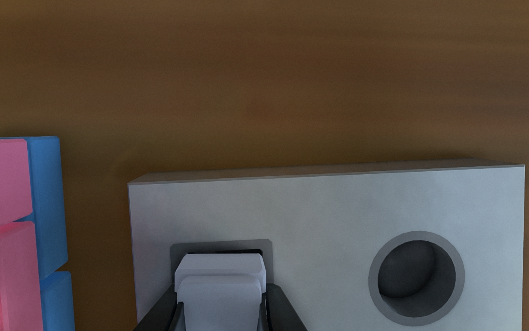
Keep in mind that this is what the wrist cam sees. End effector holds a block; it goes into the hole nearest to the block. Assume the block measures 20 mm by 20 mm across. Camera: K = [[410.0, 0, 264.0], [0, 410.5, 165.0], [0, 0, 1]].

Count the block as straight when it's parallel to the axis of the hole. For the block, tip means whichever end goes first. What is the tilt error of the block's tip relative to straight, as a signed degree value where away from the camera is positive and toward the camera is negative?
+5.0°

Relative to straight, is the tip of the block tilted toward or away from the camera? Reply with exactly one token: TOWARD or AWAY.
AWAY

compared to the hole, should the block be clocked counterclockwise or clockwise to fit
counterclockwise
